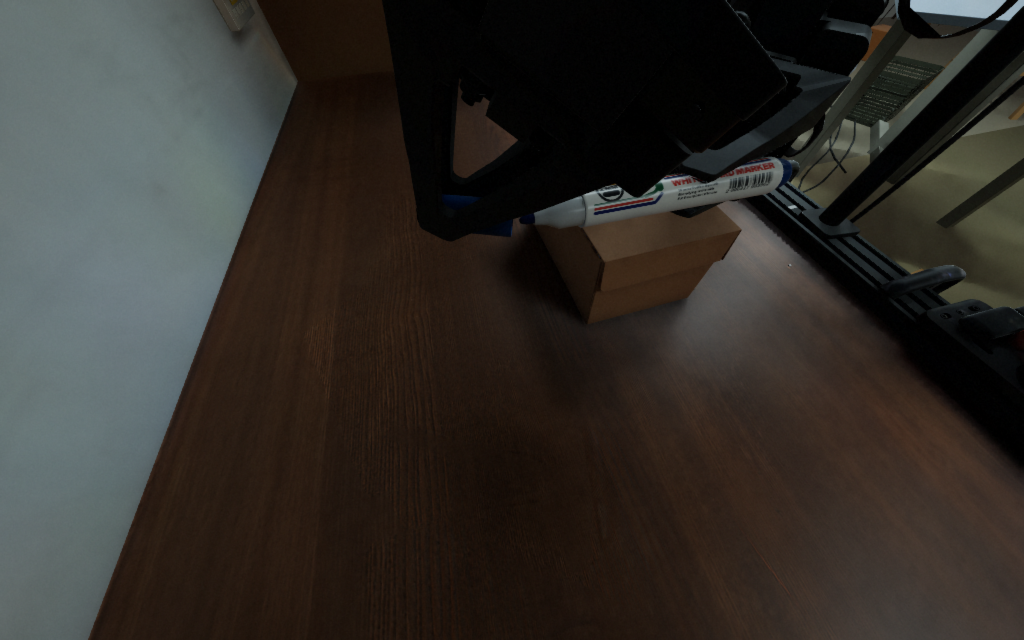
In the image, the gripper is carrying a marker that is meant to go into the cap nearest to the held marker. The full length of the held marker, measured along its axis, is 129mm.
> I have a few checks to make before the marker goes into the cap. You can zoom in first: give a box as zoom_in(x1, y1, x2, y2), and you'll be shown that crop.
zoom_in(480, 180, 580, 280)
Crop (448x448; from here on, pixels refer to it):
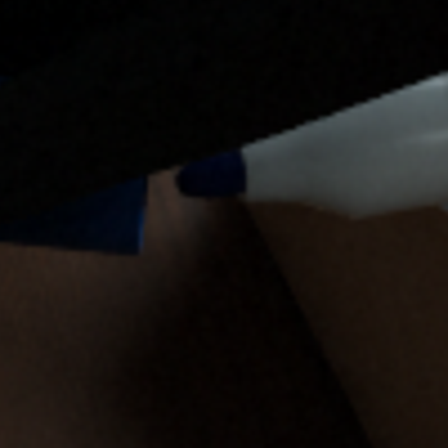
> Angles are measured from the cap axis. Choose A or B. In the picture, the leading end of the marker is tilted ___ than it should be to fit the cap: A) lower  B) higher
A
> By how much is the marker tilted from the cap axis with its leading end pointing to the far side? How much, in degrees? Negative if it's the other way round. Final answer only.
-12
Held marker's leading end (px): (174,183)
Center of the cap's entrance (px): (146,175)
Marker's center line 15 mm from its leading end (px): (323,156)
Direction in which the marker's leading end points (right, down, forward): [-0.97, 0.21, -0.11]
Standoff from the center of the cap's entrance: 2.9 mm
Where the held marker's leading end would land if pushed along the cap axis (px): (145,181)
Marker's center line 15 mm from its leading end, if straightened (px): (329,198)
